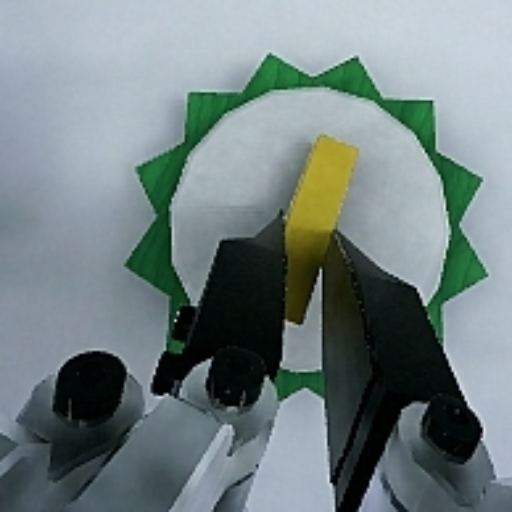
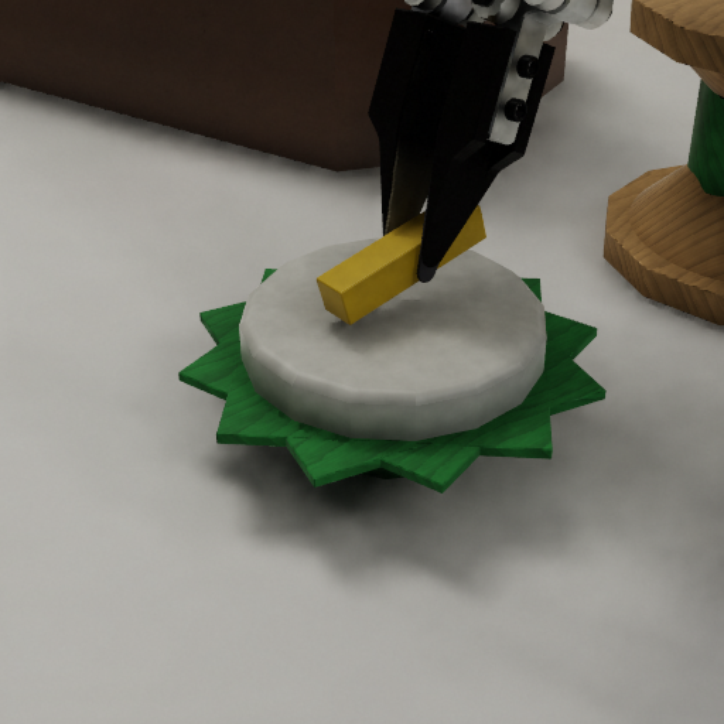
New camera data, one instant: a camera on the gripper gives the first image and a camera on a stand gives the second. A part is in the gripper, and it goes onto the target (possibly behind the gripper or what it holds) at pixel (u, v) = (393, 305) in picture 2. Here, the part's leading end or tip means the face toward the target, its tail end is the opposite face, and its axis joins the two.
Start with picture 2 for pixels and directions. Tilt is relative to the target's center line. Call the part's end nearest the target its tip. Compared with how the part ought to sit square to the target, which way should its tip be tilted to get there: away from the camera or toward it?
Toward it
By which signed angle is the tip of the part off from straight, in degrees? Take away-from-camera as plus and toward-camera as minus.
+4.5°
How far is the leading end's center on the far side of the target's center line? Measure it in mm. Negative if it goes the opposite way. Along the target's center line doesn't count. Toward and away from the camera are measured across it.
1.4
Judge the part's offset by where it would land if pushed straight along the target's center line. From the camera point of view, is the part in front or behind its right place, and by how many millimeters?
Behind, 1.4 mm
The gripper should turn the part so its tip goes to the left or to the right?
So the tip goes to the left.
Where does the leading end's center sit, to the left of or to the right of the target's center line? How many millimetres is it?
right, 3.4 mm
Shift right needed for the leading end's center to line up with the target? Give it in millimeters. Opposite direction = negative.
-3.4
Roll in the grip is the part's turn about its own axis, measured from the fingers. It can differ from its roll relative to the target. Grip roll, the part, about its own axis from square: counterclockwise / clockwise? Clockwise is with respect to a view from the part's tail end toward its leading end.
clockwise
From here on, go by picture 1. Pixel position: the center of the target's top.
(311, 218)
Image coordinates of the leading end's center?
(304, 229)
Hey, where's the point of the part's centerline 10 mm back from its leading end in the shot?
(312, 220)
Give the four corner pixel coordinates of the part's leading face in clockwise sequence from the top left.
(312, 146), (349, 161), (294, 327), (249, 310)
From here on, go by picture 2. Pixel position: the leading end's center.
(407, 274)
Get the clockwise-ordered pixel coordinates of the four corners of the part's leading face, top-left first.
(324, 310), (460, 224), (488, 238), (350, 327)
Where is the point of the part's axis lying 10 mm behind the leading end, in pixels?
(398, 240)
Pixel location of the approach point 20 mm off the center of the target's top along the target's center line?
(394, 234)
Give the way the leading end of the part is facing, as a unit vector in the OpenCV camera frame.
[0.23, 0.76, 0.60]
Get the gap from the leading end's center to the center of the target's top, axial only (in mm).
8.4 mm
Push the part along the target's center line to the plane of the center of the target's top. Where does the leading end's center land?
(407, 302)
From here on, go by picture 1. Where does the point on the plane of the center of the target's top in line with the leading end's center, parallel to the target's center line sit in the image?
(303, 230)
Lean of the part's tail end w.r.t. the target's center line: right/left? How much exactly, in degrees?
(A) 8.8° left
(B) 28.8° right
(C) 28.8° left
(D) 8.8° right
D
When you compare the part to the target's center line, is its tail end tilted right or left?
right
